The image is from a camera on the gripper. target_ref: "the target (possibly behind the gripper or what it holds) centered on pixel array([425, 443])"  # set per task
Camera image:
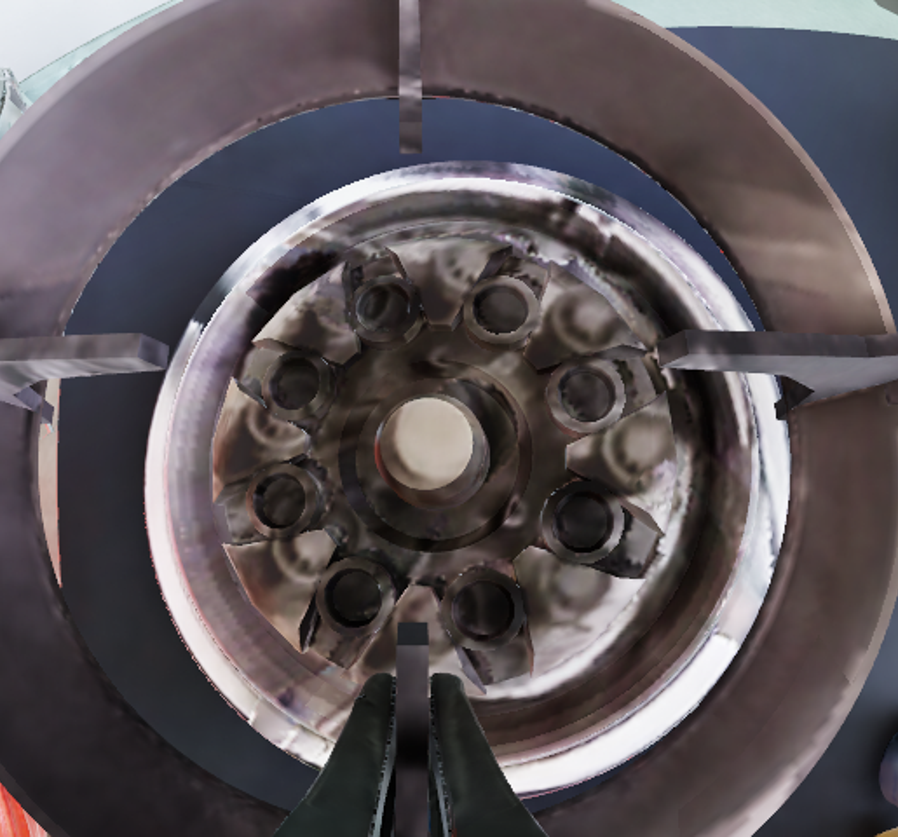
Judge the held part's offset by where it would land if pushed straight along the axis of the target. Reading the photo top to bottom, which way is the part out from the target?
Toward the top
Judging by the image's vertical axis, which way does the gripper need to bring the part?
Down
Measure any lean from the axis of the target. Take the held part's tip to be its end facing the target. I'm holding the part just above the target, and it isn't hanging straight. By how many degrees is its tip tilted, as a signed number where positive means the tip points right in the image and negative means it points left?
-9°
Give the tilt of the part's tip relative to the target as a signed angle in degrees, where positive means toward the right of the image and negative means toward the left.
-9°
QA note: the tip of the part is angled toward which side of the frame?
Left
